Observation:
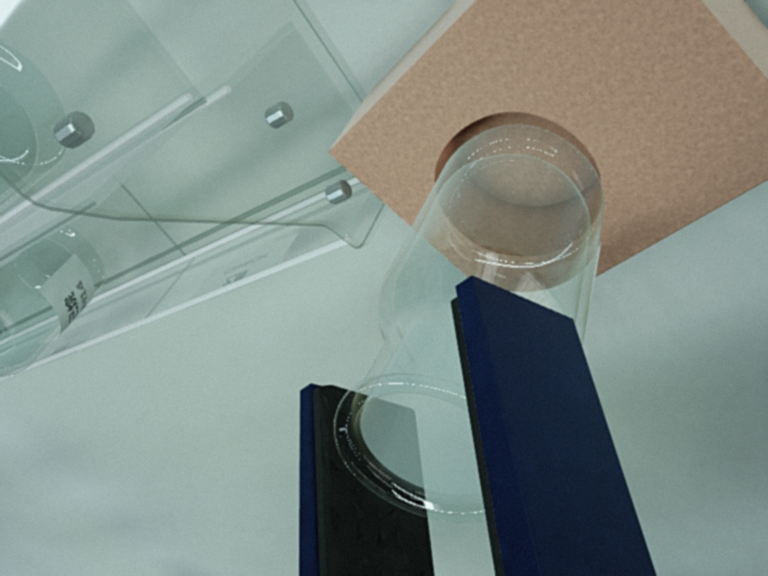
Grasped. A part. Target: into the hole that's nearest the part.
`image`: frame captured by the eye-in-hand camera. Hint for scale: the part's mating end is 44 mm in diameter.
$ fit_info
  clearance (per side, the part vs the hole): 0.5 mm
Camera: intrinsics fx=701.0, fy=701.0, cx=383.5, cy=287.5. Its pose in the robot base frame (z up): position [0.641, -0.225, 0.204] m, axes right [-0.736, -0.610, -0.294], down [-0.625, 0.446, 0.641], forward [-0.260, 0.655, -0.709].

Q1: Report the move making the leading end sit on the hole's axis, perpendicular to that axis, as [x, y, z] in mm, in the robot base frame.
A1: [1.5, 1.2, 0.0]
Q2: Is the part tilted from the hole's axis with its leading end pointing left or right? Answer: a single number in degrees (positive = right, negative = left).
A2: 2
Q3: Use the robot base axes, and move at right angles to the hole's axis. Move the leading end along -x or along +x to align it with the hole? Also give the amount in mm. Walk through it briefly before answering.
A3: Move right ≈ -1.9 mm, along [-0.83, -0.55, 0.00]
Move farther from the camera ≈ 0.2 mm, along [-0.55, 0.83, 0.00]
x: -1.9 × -0.83 + 0.2 × -0.55 = 1.5 mm
Answer: 1.5 mm +x
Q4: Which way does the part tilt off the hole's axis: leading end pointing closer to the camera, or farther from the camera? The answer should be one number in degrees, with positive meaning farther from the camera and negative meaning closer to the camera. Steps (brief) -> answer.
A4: Leading end at (519, 199)
50 mm back along its center line: (477, 315)
If it were straight, that would be at (483, 328)
The difference has a component of 10.0 px closer to the camera
At about 3.33 px/mm, that's 10.0 / 3.33 = 3.0 mm
Its rear end leans asin(3.0 / 50) = 3° that way, so its leading end points farther from the camera
Answer: 3
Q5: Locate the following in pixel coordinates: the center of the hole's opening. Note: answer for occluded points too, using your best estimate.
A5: (515, 189)
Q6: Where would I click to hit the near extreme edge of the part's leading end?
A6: (541, 125)
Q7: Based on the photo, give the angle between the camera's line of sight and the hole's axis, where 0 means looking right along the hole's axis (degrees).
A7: 34
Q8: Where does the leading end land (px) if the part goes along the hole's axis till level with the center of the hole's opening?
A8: (522, 190)
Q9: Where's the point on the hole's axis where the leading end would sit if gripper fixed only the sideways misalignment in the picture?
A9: (512, 198)
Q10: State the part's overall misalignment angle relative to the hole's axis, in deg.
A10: 4
